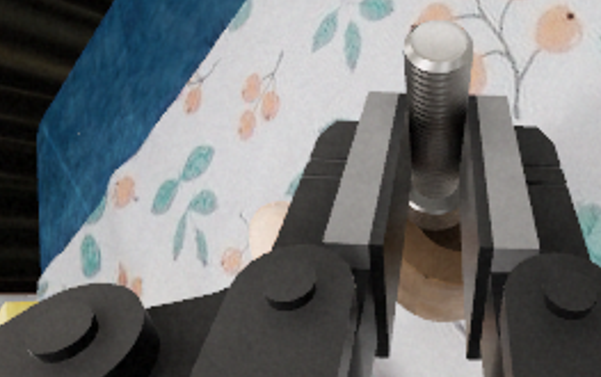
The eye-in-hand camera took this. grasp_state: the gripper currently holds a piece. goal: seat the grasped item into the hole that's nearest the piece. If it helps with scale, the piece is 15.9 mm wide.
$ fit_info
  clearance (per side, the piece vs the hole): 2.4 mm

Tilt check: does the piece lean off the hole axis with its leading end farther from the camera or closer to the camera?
farther
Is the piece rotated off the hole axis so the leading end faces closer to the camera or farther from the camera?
farther
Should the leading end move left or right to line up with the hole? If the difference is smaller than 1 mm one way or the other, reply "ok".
right
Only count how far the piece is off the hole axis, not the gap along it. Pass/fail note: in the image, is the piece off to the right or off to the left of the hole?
Off to the left
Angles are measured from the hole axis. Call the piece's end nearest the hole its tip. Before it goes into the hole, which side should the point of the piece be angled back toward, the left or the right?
It should be angled back toward the left.
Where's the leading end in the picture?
(435, 198)
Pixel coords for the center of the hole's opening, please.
(459, 207)
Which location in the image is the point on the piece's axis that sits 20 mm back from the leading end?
(436, 152)
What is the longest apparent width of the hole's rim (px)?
92
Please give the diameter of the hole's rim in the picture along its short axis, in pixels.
82
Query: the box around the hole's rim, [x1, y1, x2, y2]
[413, 168, 504, 251]
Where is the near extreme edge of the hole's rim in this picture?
(448, 249)
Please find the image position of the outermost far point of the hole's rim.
(469, 169)
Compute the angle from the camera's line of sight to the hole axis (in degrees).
27
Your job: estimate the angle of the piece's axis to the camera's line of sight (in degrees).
26
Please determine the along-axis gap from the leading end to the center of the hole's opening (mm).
2.1
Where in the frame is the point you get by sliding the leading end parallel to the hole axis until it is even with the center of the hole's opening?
(434, 202)
